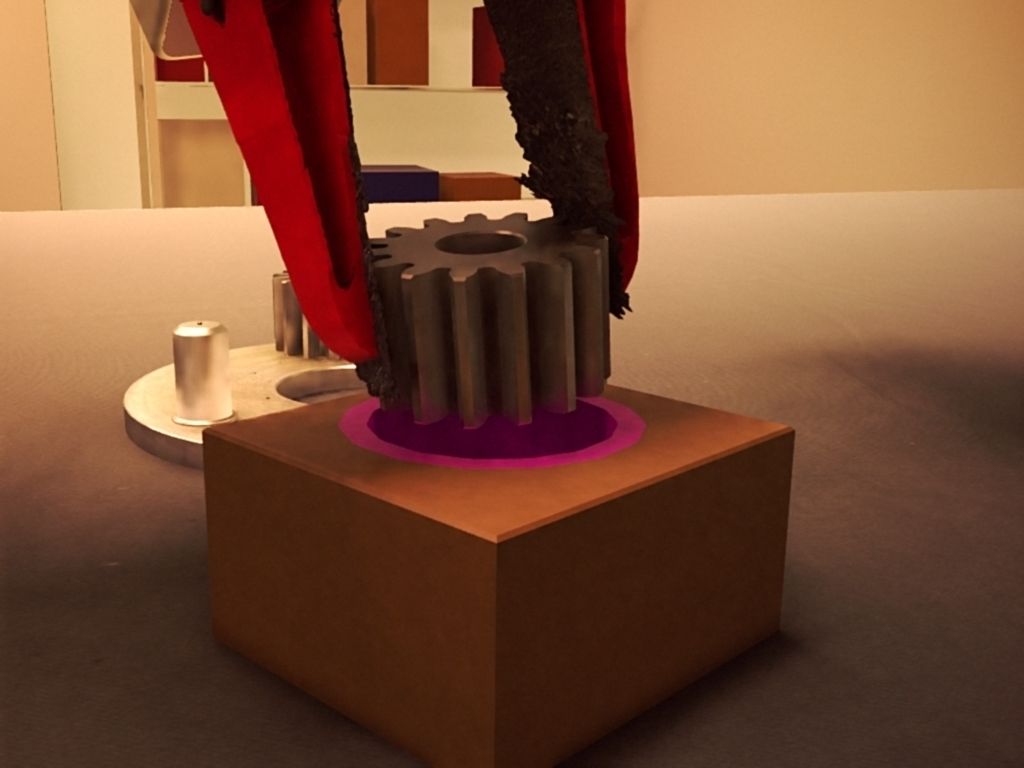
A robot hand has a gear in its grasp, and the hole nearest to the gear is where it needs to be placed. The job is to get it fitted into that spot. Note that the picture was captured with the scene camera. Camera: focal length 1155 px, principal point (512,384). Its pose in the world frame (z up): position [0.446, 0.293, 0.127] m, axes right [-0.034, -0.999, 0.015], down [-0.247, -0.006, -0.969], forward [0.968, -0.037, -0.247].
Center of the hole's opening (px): (492,420)
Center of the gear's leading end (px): (489,380)
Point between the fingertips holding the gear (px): (498,329)
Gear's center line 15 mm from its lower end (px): (484,298)
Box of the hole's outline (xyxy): [367, 389, 616, 458]
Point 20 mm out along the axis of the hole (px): (493,309)
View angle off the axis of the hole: 74 degrees
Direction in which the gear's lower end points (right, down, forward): [0.05, 0.93, 0.37]
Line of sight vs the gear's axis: 69 degrees
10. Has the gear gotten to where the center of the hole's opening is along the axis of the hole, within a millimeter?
No
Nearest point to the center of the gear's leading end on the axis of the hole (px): (493,380)
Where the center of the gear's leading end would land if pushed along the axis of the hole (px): (488,420)
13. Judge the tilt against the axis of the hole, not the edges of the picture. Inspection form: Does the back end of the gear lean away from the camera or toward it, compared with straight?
The back end leans 7° toward the camera.
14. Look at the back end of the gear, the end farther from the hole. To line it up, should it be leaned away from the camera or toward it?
Away
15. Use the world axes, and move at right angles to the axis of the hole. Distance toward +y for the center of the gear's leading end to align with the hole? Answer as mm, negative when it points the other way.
-0.6
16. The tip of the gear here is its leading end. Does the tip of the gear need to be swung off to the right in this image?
No.
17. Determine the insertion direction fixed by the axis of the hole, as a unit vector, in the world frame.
[0.00, 0.00, -1.00]
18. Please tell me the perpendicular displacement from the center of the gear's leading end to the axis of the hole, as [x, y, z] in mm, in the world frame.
[-0.2, -0.6, 0.0]
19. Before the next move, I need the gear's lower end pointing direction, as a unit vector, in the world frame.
[0.13, -0.07, -0.99]
